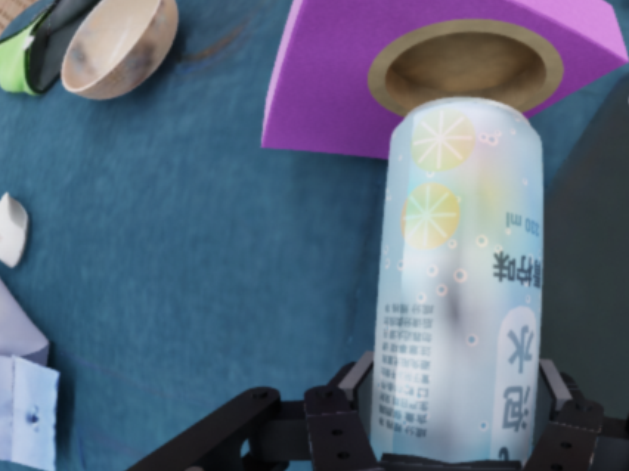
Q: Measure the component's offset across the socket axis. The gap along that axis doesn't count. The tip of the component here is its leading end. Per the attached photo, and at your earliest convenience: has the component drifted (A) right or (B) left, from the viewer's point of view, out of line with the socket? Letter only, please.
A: B
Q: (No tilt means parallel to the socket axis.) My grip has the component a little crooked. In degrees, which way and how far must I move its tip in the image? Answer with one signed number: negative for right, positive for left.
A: 6°
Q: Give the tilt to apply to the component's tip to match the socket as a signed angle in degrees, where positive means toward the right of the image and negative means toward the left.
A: -6°
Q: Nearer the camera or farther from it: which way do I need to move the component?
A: Nearer the camera.
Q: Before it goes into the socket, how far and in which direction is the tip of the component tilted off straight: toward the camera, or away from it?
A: 2° away from the camera
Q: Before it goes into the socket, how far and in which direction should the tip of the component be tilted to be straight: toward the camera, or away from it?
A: 2° toward the camera
